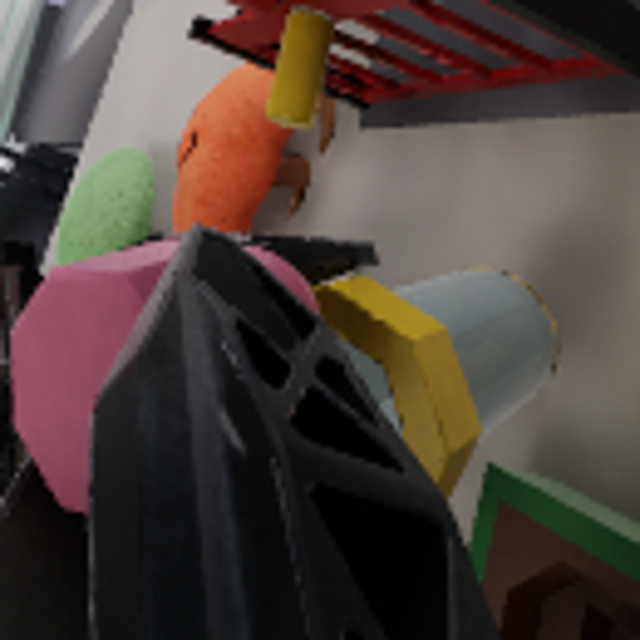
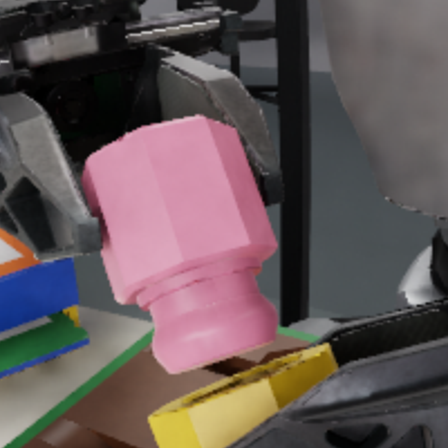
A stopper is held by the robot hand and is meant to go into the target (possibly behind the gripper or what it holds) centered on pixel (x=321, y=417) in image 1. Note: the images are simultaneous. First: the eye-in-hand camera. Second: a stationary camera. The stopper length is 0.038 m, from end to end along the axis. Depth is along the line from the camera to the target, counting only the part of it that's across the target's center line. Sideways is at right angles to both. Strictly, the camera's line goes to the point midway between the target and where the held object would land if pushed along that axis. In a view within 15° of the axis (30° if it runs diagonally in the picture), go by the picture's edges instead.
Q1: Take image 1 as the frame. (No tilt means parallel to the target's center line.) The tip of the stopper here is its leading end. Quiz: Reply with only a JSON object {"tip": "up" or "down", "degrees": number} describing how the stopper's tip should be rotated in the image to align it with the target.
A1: {"tip": "down", "degrees": 4.6}

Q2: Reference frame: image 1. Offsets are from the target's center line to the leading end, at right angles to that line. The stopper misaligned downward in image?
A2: No

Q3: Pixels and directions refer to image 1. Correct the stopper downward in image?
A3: Yes

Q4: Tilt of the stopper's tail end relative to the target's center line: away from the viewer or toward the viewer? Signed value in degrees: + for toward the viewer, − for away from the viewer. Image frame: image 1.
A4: -3.2

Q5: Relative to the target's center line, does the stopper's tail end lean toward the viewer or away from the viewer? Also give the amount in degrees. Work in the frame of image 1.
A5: 3.2 degrees away
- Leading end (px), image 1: (266, 317)
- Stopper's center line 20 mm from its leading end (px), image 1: (184, 353)
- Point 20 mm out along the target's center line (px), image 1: (248, 453)
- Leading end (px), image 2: (223, 357)
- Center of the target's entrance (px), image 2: (240, 379)
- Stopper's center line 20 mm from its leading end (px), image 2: (186, 246)
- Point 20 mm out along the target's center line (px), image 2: (201, 280)
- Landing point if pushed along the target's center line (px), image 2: (235, 388)
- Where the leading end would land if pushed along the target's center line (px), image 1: (284, 313)
